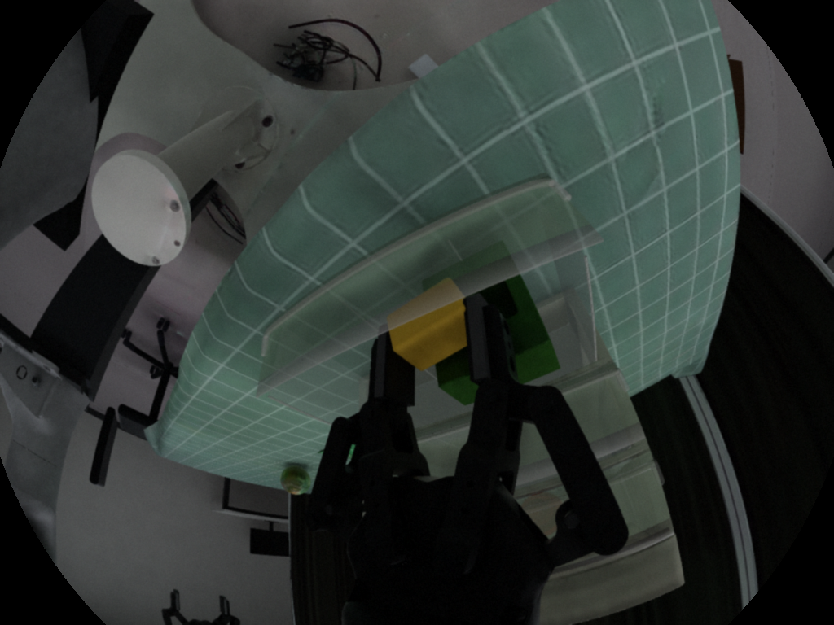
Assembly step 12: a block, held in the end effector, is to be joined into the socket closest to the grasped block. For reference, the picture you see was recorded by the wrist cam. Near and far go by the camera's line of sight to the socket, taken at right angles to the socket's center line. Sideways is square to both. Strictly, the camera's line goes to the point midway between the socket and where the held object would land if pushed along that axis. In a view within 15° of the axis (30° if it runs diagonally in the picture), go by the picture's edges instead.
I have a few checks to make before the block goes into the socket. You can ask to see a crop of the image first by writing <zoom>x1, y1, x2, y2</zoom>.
<zoom>360, 200, 600, 440</zoom>
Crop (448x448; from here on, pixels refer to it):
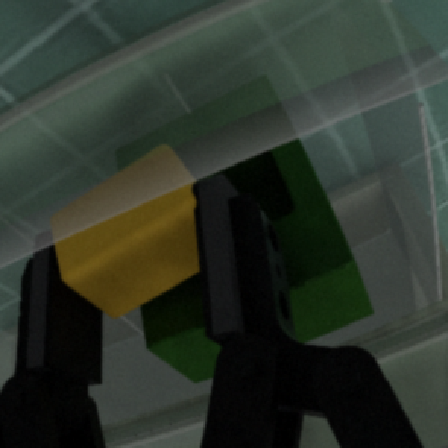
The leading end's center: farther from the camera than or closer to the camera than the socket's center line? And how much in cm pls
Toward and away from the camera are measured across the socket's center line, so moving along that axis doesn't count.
Closer, 0.40 cm
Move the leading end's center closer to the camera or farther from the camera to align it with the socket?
Farther
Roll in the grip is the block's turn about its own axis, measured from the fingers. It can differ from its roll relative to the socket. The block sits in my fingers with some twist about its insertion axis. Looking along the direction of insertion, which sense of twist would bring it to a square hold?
Clockwise
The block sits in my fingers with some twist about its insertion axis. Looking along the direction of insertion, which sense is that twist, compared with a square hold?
Counterclockwise
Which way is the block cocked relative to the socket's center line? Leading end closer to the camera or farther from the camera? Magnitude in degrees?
Closer, 1°
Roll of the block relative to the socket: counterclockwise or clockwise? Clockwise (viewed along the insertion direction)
Counterclockwise
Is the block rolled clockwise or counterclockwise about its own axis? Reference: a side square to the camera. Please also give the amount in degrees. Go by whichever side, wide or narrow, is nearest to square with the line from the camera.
Clockwise, 19°
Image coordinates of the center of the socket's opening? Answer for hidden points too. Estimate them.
[221, 206]
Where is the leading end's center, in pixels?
[161, 257]
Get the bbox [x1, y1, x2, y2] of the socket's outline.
[155, 147, 296, 267]
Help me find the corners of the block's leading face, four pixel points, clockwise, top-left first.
[97, 259], [206, 193], [236, 253], [114, 323]
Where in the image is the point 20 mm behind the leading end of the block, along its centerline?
[122, 217]
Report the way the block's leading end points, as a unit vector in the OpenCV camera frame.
[0.54, 0.53, 0.66]
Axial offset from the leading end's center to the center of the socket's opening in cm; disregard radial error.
0.44 cm
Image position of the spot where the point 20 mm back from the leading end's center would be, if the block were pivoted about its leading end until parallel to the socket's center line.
[123, 217]
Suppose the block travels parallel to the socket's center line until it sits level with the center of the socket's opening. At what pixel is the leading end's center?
[169, 264]
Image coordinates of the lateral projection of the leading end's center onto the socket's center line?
[215, 197]
